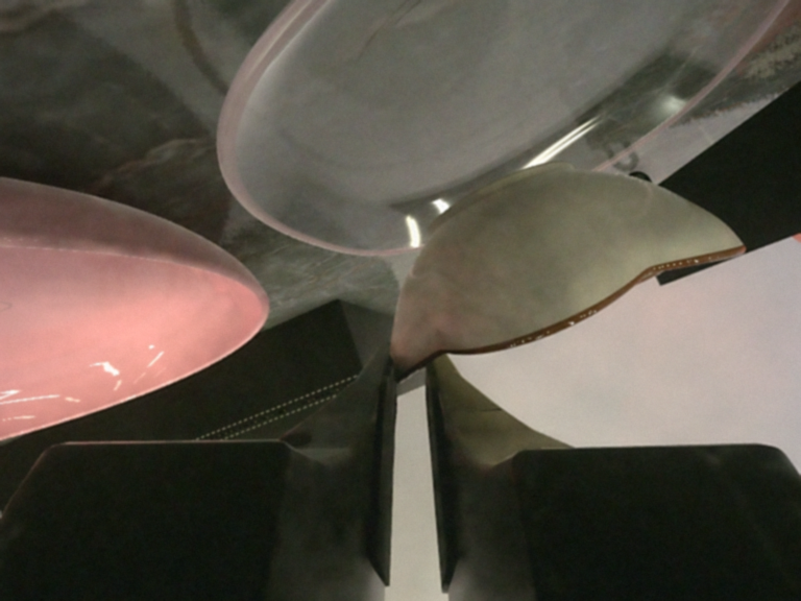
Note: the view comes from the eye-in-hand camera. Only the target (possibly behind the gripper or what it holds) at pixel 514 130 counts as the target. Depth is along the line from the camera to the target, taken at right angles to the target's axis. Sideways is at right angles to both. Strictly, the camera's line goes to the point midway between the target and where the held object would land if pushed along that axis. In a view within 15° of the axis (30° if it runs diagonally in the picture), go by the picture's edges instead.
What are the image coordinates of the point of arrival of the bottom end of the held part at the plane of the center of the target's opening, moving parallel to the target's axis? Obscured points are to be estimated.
(484, 178)

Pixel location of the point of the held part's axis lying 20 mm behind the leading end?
(520, 259)

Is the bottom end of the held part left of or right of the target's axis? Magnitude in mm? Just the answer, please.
13.6 mm left

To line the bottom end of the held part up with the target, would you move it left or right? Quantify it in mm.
13.6 mm right

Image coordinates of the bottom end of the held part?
(496, 204)

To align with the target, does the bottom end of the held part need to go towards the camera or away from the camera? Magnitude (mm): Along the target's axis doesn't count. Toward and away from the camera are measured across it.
20.8 mm towards

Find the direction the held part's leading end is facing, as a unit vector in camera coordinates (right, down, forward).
[-0.37, -0.92, 0.13]

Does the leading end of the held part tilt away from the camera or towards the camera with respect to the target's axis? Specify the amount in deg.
4° towards

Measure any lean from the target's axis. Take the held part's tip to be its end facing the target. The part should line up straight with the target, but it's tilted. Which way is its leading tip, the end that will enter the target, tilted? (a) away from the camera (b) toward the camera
b

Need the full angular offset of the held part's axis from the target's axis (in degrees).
4
